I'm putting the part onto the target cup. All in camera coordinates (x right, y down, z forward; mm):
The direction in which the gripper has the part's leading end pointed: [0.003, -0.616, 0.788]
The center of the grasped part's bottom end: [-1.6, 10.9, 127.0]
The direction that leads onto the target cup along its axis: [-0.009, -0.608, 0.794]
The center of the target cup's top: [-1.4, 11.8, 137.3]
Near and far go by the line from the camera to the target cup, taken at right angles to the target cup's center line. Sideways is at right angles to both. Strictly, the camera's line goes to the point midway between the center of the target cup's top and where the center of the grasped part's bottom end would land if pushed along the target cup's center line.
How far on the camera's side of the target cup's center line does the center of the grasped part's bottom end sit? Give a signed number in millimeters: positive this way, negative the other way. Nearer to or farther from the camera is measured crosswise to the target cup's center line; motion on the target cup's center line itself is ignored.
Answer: 7

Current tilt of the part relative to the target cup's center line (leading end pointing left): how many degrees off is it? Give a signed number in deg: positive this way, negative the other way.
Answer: -1

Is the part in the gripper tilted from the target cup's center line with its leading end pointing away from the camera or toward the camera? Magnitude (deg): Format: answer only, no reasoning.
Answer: 1° toward

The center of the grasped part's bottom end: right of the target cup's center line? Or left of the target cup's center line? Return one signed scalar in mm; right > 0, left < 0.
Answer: 0
